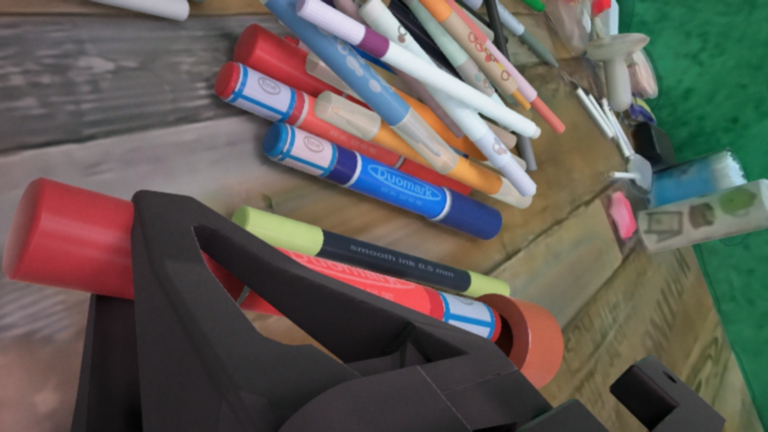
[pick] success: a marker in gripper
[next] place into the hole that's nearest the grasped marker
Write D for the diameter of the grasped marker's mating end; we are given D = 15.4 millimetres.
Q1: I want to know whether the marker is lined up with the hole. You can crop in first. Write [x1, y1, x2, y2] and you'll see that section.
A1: [400, 260, 550, 410]
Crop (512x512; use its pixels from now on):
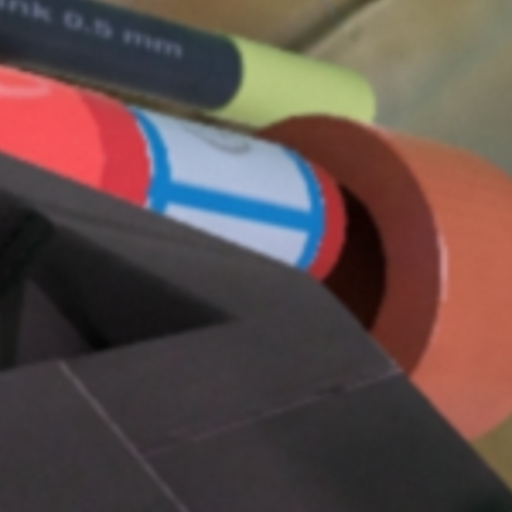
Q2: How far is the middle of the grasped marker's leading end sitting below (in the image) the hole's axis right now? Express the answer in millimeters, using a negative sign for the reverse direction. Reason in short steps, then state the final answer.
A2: Leading end at (294, 226), hole at (303, 272)
Gap along the axis ≈ 2.8 mm
Pushed straight in, it lands at (310, 229)
Its miss has a component of 43.2 px up in the image
Scale that way ≈ 9.71 px/mm
Offset = 43.2 / 9.71 = 4.4 mm
Answer: -4.4
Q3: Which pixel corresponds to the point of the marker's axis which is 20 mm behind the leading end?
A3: (172, 200)
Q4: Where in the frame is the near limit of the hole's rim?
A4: (385, 288)
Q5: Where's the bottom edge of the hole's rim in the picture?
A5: (289, 371)
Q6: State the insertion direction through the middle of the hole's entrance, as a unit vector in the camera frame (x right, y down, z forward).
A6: [0.71, 0.24, 0.66]
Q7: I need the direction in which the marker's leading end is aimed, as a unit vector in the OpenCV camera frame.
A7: [0.71, 0.25, 0.65]
